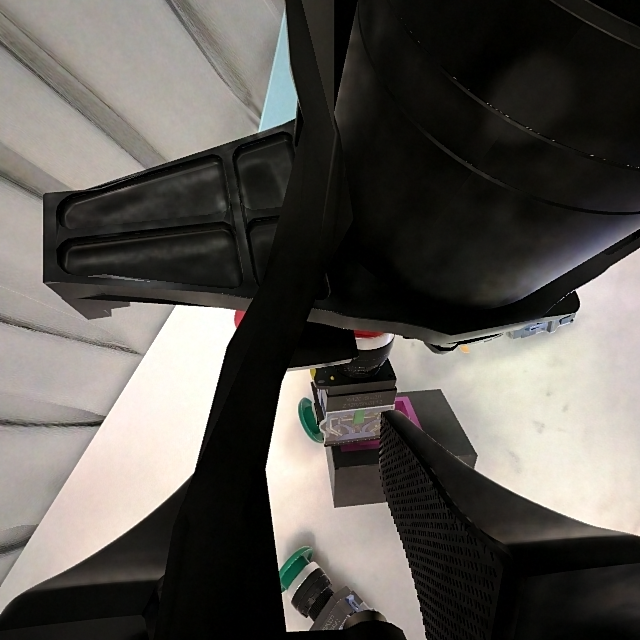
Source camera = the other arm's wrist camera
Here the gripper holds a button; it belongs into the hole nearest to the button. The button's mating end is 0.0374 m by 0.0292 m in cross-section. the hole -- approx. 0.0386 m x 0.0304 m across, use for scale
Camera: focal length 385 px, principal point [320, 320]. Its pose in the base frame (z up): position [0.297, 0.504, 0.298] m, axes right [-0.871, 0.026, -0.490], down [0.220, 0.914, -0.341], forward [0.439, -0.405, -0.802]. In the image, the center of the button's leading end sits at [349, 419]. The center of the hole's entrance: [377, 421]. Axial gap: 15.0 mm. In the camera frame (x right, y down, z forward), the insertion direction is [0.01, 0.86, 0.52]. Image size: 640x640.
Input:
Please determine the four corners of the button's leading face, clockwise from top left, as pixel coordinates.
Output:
[313, 401], [371, 395], [388, 438], [323, 447]
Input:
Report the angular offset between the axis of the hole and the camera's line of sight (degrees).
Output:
45°
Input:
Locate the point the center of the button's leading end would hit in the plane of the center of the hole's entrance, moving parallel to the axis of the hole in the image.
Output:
[348, 439]
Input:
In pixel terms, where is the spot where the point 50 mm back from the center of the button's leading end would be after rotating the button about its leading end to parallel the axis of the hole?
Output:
[352, 339]
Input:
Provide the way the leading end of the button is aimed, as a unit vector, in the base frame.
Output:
[0.47, 0.50, -0.73]
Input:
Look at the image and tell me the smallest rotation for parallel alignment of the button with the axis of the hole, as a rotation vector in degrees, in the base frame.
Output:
[3, 2, 4]
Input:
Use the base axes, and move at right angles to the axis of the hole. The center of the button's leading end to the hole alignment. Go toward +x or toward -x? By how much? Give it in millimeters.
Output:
-x, 11.5 mm
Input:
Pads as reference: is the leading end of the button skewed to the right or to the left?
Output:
Left
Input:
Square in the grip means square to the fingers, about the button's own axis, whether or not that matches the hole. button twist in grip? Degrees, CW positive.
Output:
+5°
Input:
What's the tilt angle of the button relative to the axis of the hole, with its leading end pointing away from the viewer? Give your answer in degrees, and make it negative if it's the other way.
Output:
4
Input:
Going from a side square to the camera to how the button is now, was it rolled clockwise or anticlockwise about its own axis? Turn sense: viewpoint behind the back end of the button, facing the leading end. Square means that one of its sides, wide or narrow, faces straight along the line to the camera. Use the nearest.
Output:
Anticlockwise
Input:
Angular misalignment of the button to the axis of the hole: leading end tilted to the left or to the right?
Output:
Left
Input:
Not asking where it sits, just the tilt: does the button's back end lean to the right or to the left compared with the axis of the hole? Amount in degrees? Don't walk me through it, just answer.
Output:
Right, 4°
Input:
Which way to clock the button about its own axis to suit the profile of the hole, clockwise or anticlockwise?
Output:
Clockwise
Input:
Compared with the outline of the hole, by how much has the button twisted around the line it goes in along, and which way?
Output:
Anticlockwise, 4°.
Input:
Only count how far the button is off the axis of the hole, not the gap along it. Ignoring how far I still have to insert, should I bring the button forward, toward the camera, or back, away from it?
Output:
I should bring it back.
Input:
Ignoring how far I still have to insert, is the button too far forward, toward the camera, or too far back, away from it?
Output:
It's too far forward.
